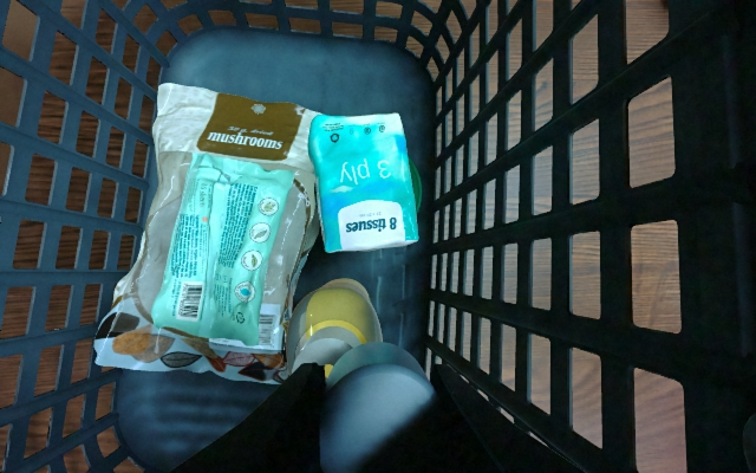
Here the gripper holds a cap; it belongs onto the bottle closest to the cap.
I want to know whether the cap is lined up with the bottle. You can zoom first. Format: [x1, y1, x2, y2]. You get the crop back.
[200, 193, 480, 473]
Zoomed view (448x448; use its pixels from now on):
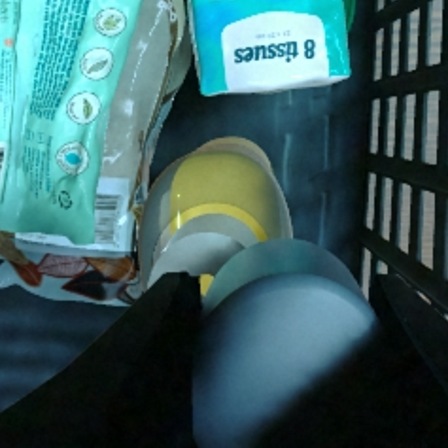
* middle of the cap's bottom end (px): (284, 324)
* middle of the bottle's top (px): (205, 292)
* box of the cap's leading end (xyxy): [199, 238, 367, 414]
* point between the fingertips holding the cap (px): (285, 300)
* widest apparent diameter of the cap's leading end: 177 px
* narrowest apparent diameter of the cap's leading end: 167 px
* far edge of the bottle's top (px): (201, 354)
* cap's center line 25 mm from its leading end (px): (292, 385)
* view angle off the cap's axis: 19°
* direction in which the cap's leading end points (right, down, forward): [-0.05, 0.12, 0.99]
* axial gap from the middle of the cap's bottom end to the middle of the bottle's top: 18.9 mm
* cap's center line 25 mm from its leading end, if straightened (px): (294, 388)
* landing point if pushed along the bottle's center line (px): (279, 293)
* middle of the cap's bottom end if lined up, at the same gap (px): (196, 323)
